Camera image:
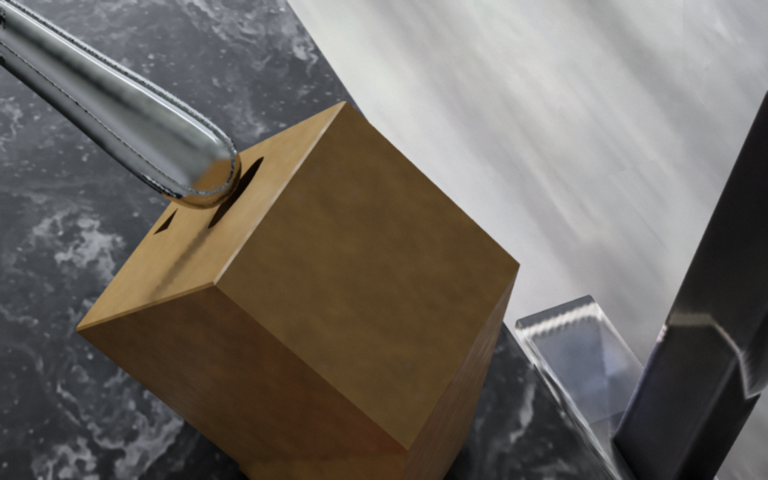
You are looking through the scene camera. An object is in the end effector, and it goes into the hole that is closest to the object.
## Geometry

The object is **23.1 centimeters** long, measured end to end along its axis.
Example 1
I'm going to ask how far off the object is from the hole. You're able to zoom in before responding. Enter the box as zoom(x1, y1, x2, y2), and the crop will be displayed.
zoom(0, 0, 430, 430)
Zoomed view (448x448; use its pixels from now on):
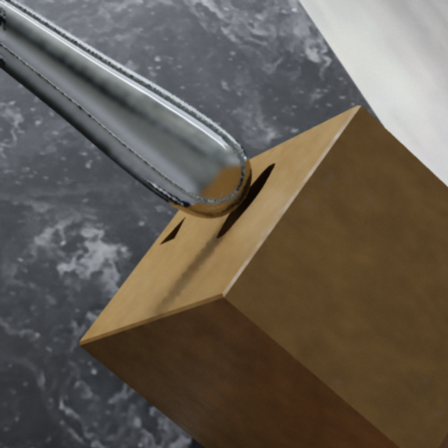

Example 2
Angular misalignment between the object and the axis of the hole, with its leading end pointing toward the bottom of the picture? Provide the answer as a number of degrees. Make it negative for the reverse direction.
-6

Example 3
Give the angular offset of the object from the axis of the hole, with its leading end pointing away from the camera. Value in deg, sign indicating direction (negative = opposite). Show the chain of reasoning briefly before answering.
If it were straight, the object would be seen about 78° from end-on
It's seen about 82° from end-on
Its back end leans 82 - 78 = 4° further from the camera, so its leading end points nearer to the camera
So: -4

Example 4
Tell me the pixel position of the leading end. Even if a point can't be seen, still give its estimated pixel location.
x=244, y=198

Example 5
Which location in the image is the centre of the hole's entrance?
x=246, y=200

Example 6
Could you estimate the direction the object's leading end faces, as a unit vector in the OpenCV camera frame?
[0.79, 0.56, 0.24]

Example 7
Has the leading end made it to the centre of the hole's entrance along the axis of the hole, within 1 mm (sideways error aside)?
Yes

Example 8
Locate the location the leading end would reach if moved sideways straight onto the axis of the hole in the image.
x=244, y=198

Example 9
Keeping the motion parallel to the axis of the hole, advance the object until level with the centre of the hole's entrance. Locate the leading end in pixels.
x=246, y=200
